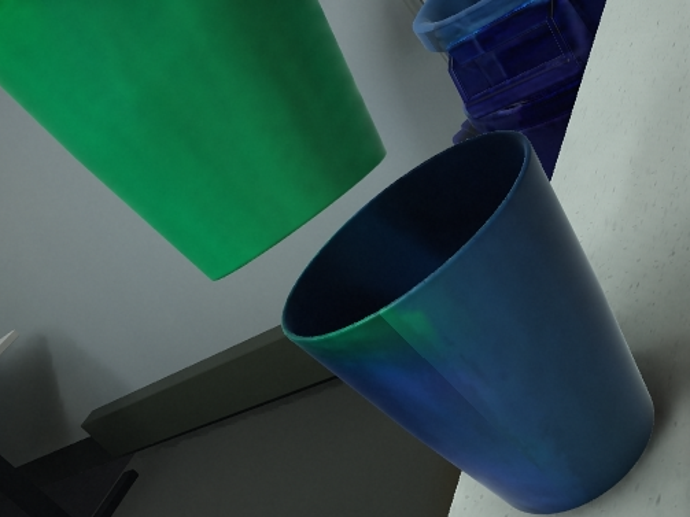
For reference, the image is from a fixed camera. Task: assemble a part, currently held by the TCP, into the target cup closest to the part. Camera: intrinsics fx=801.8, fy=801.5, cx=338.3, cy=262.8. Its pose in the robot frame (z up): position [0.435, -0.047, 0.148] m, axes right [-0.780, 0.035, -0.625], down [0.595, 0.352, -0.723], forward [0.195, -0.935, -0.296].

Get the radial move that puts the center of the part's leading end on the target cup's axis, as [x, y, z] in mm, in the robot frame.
[-14.4, -13.3, 0.0]

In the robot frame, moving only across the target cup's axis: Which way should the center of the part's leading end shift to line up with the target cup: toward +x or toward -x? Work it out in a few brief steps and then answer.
Move to the right ≈ 16.4 mm, along [-0.99, -0.16, 0.00]
Move away from the viewer ≈ 10.8 mm, along [0.16, -0.99, 0.00]
x: 16.4 × -0.99 + 10.8 × 0.16 = -14.5 mm
So: -x

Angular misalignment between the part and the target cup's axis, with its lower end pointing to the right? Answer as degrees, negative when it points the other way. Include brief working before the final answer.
Lower end at (299, 216)
50 mm back along its center line: (169, 39)
If it were straight, that would be at (153, 47)
The difference has a component of 16.3 px to the right
At about 4.48 px/mm, that's 16.3 / 4.48 = 3.6 mm
Its back end leans asin(3.6 / 50) = 4° that way, so its lower end points to the left
So: -4

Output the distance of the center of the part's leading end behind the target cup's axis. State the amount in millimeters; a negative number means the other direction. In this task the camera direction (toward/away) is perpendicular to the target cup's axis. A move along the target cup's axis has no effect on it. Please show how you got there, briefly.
Lower end at (299, 216), target cup at (397, 229)
Gap along the axis ≈ 21.7 mm
Pushed straight in, it lands at (356, 282)
Its miss has a component of 13.7 px toward the viewer
Scale that way ≈ 1.27 px/mm
Offset = 13.7 / 1.27 = 10.8 mm
So: -10.8

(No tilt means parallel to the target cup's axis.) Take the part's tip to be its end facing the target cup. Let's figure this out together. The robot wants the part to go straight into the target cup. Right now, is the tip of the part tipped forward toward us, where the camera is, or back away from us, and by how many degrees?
Forward toward us, 9 degrees.

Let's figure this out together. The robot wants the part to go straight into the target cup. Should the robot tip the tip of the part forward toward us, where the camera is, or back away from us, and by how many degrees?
Back away from us, 9 degrees.

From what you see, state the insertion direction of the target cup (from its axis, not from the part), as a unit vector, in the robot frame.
[0.00, 0.00, -1.00]

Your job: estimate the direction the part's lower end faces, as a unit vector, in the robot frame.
[0.05, 0.16, -0.99]
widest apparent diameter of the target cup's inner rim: 300 px
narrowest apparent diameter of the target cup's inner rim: 94 px
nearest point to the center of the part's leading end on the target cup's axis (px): (344, 165)
